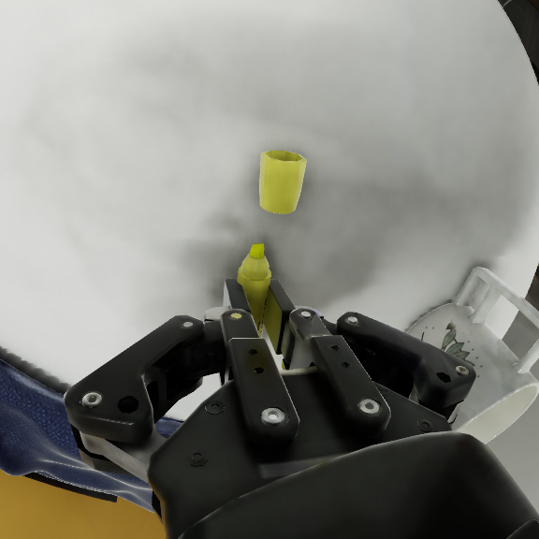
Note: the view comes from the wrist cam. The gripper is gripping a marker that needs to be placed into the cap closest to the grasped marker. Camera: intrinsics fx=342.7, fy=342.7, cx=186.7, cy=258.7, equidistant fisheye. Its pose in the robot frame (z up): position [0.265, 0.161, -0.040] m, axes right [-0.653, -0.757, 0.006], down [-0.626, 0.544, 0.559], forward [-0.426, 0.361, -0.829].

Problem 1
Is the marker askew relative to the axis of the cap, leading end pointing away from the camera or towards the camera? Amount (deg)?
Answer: Away, 4°
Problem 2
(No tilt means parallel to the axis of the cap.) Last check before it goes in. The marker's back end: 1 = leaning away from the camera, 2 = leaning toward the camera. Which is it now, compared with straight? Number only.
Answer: 2
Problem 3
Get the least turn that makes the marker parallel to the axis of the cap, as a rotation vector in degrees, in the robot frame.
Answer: [-3, -3, 0]
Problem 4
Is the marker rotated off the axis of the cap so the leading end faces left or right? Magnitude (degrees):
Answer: Left, 1°
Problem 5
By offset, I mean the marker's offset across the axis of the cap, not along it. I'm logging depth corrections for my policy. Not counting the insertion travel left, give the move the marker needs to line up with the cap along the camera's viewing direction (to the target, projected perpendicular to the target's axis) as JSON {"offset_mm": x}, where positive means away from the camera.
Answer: {"offset_mm": 6.0}
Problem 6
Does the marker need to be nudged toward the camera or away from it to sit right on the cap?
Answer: Away from it
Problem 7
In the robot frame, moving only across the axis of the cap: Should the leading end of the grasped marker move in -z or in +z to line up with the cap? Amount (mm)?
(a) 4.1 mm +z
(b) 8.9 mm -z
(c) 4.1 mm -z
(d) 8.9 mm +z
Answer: c
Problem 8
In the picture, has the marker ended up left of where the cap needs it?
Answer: Yes
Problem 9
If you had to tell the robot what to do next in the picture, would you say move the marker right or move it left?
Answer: I'd say move it right.
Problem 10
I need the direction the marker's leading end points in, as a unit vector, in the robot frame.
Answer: [0.75, -0.65, -0.07]
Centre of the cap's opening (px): [277, 206]
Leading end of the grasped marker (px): [259, 242]
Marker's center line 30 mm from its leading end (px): [252, 296]
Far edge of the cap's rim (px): [278, 199]
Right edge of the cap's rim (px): [293, 208]
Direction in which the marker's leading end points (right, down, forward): [0.00, -0.87, -0.50]
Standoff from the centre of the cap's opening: 16.3 mm
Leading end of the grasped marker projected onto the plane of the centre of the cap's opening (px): [263, 209]
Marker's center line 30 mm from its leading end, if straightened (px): [251, 293]
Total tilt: 4°
